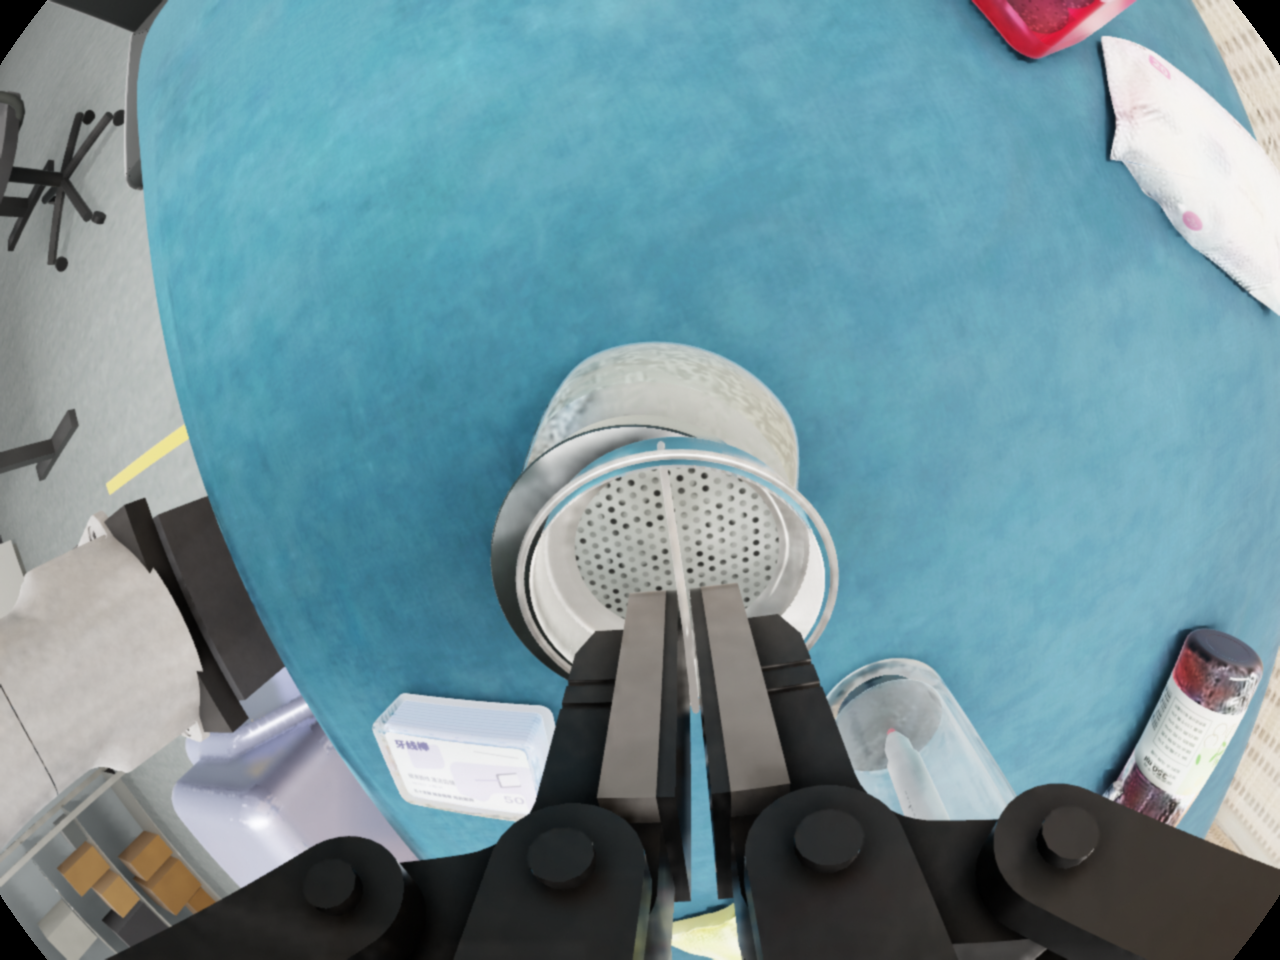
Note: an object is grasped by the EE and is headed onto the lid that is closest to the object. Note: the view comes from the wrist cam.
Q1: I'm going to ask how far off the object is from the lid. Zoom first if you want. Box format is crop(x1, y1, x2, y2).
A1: crop(450, 160, 1050, 760)
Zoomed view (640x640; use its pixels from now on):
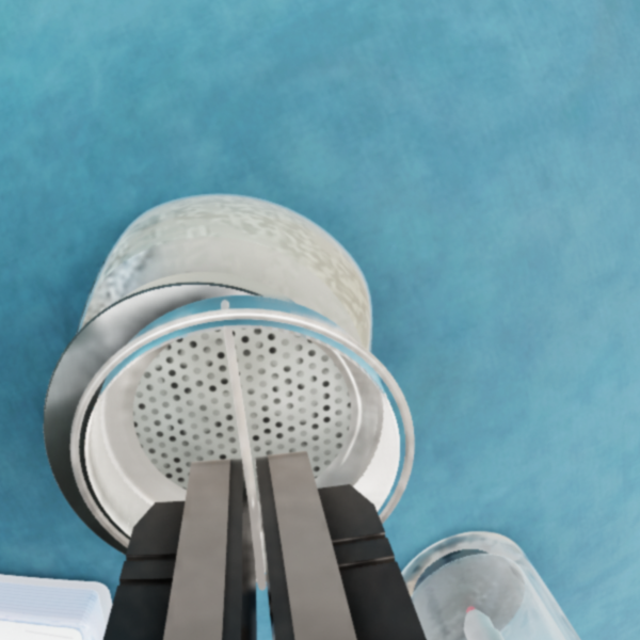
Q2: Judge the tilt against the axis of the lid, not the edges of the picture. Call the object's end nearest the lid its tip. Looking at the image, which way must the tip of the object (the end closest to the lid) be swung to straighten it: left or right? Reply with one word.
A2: right
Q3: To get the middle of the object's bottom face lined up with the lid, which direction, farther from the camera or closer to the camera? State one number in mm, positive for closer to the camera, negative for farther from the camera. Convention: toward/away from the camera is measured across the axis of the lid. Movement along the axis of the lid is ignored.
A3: -12.0
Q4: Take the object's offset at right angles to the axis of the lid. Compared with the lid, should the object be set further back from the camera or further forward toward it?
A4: Further back
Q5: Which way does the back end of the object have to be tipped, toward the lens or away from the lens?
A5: Toward the lens
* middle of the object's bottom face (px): (242, 420)
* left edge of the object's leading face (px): (110, 400)
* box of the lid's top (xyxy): [42, 282, 359, 576]
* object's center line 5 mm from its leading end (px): (242, 438)
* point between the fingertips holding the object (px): (256, 543)
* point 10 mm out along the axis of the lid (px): (191, 469)
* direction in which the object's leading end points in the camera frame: [0.05, -0.44, 0.90]
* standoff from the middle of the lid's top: 12.7 mm
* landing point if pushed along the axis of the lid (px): (244, 395)
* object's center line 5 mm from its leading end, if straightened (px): (241, 432)
